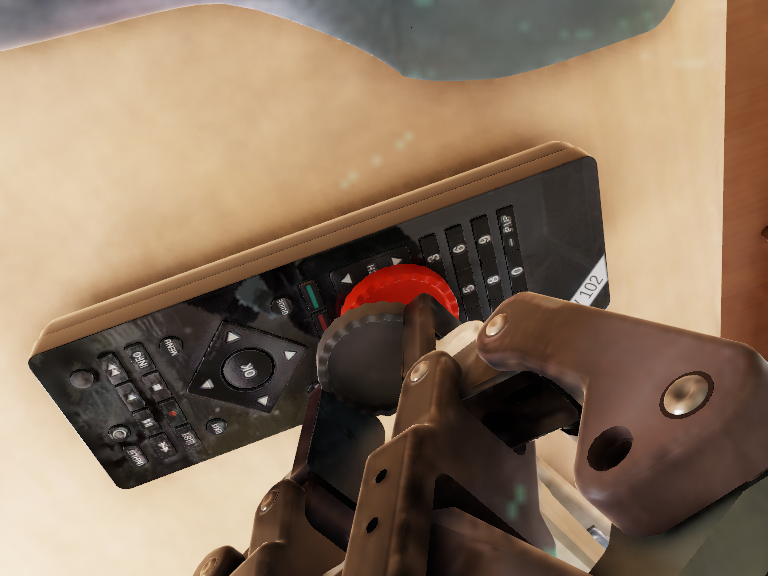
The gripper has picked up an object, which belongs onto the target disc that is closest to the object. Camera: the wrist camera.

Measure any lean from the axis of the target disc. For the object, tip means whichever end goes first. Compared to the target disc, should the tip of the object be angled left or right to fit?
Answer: Left.
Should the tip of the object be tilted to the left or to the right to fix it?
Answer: The tip should be tilted to the left.
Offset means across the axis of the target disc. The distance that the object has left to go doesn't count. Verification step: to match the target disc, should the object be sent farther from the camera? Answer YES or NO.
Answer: YES
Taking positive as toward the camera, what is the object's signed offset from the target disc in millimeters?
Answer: +3 mm
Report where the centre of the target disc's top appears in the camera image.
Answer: [402, 326]
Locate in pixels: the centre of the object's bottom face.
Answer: [380, 353]
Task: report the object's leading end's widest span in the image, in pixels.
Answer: 127 px
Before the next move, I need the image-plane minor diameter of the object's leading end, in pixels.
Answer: 100 px
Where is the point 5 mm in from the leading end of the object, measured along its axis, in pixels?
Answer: [382, 365]
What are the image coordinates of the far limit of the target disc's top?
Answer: [420, 368]
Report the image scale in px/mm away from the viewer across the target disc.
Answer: 2.9
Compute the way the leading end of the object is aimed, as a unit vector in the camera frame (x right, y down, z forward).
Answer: [-0.12, -0.53, 0.84]
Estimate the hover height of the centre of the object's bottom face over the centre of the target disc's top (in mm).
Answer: 11 mm
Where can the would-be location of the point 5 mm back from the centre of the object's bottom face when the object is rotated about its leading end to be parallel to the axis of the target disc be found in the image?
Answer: [384, 364]
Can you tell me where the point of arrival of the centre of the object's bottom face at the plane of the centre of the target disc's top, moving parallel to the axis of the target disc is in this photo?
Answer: [370, 329]
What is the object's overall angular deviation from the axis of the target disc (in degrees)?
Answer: 7°
